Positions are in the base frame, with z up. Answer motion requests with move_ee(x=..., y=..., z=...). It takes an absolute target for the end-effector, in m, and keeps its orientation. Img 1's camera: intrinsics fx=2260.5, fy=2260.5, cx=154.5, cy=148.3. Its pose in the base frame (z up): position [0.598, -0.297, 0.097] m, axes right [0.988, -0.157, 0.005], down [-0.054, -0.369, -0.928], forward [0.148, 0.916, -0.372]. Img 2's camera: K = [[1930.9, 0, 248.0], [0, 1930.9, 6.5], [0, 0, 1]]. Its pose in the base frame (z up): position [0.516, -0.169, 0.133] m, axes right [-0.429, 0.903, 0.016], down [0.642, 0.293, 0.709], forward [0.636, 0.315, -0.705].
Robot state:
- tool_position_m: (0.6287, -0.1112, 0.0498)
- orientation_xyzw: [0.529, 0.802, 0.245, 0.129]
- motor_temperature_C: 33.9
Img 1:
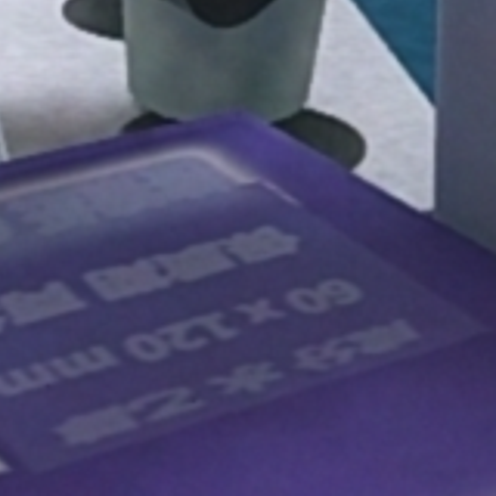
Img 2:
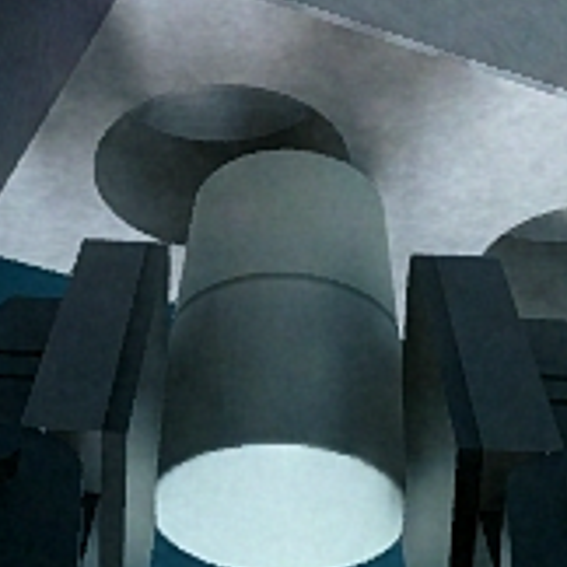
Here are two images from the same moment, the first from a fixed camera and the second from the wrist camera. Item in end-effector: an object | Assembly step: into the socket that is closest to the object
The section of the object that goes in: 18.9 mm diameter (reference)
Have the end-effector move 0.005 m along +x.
move_ee(x=0.6337, y=-0.1112, z=0.0498)
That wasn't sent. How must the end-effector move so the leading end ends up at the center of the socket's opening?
move_ee(x=0.6296, y=-0.1173, z=0.0470)
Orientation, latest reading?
[0.529, 0.802, 0.245, 0.129]
